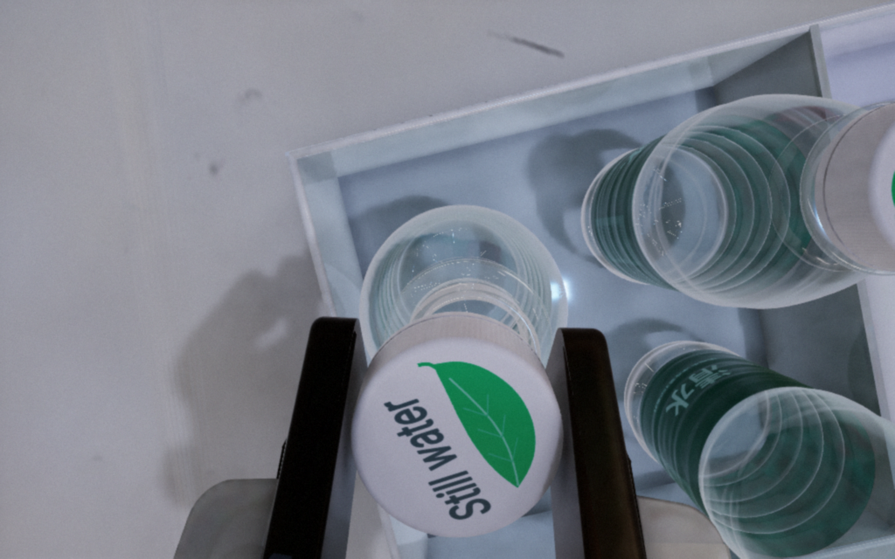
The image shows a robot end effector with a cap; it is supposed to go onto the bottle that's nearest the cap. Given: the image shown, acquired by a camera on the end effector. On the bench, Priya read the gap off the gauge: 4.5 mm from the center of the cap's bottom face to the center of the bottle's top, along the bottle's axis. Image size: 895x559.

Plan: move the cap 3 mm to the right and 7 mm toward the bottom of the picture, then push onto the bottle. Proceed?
Not yet. That move goes the wrong way. Swing the cap's rear end 5 deg toward the top of the picture, pivoting on its leading end. Move the cap 3 mm to the right and 7 mm toward the top of the picture. Then slide it straight on.

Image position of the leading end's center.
(455, 403)

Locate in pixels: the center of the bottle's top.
(470, 359)

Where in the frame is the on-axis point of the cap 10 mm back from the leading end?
(456, 427)

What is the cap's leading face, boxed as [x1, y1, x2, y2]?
[361, 311, 550, 491]

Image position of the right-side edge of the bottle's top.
(542, 359)

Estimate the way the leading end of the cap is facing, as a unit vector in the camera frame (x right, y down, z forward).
[0.00, -0.16, 0.99]

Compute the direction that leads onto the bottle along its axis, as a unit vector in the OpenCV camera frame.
[0.01, -0.08, 1.00]

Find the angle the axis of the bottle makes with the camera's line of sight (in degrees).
13 deg

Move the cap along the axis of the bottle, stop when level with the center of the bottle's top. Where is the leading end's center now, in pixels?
(455, 396)
